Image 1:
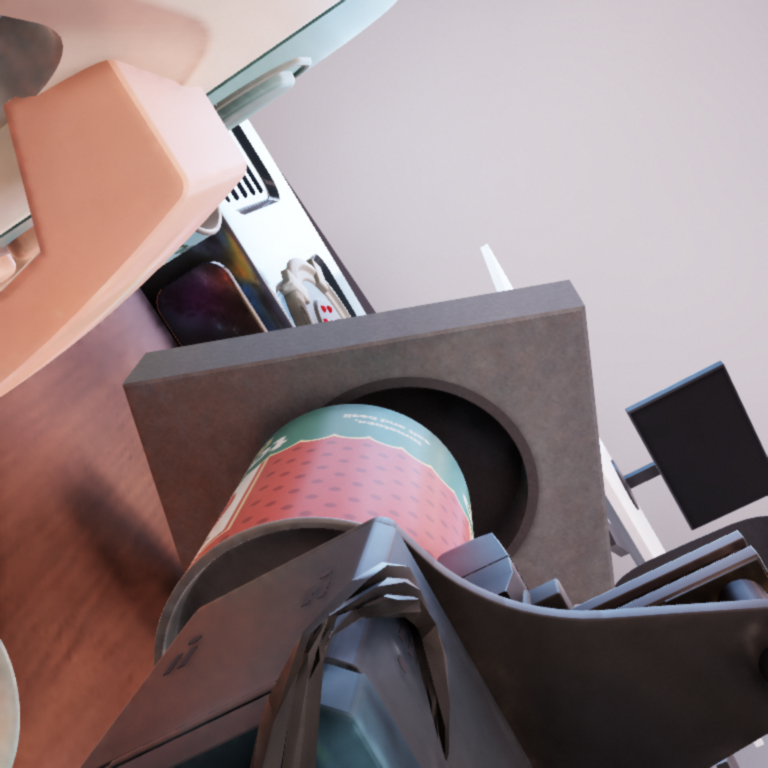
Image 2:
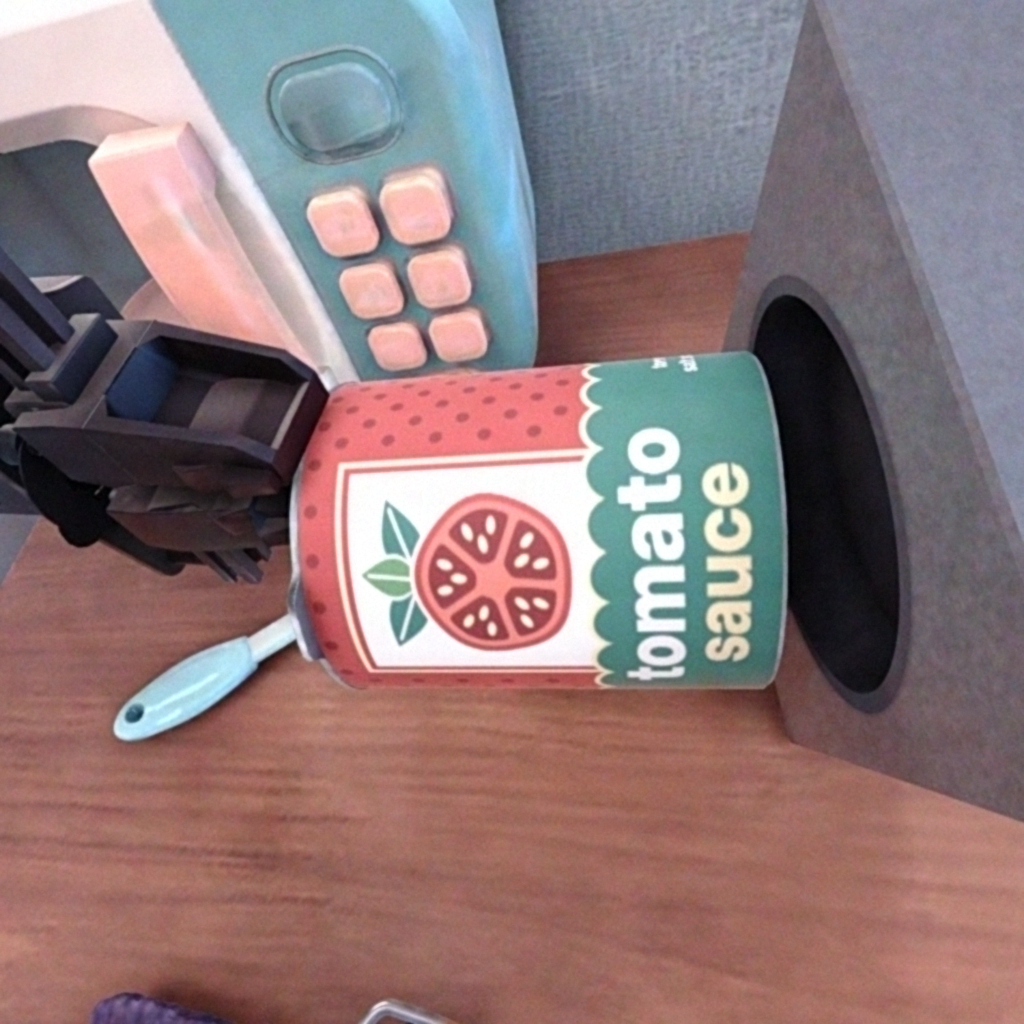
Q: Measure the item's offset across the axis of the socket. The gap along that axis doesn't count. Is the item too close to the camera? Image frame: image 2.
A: No.

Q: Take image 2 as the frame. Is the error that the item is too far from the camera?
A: Yes

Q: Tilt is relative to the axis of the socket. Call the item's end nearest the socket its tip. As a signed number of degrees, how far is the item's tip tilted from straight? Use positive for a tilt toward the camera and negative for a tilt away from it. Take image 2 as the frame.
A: +2°

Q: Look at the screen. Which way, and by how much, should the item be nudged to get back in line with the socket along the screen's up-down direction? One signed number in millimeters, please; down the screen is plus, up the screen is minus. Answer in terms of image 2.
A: -2.7 mm

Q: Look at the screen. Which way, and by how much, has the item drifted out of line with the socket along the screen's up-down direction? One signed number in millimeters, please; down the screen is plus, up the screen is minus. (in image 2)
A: +2.7 mm

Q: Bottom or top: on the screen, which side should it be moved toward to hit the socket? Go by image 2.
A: top

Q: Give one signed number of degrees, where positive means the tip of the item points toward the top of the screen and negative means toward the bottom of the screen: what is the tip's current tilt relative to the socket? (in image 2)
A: -8
